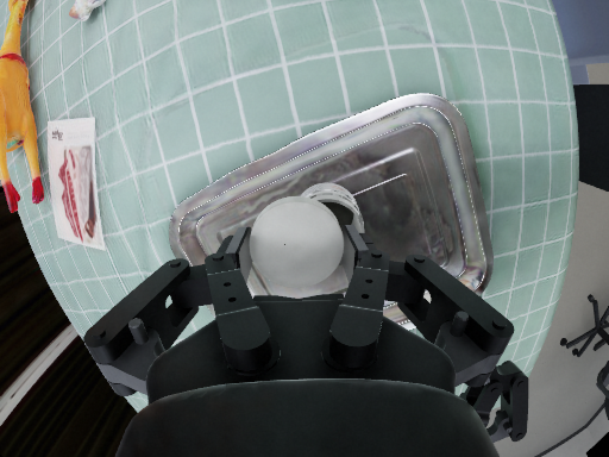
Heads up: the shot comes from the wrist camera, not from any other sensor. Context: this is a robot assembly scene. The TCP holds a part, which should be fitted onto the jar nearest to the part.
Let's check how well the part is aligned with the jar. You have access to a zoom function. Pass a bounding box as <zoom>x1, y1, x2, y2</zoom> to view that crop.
<zoom>160, 100, 420, 360</zoom>
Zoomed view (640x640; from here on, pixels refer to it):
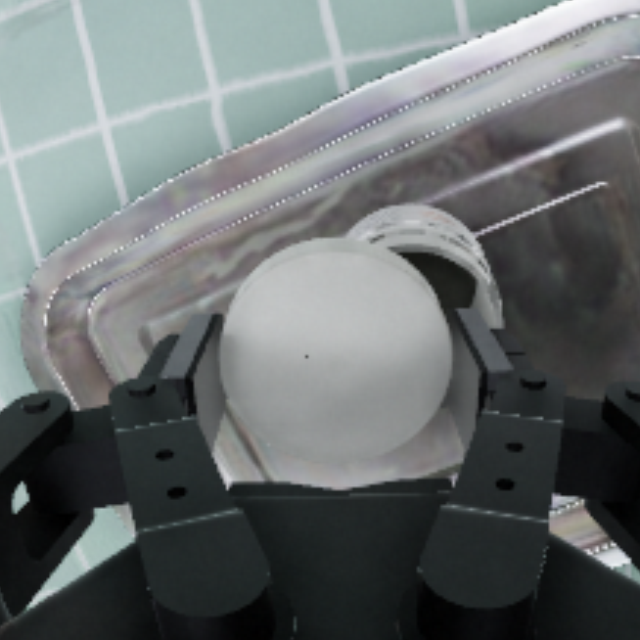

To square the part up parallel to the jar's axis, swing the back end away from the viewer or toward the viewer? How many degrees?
0.5° away
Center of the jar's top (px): [412, 333]
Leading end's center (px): [335, 345]
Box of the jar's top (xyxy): [321, 245, 502, 412]
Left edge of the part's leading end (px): [224, 340]
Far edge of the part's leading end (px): [330, 440]
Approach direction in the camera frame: [0.06, -0.36, 0.93]
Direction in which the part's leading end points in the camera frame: [-0.03, -0.36, 0.93]
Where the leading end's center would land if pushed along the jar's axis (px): [338, 331]
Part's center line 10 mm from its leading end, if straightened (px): [331, 363]
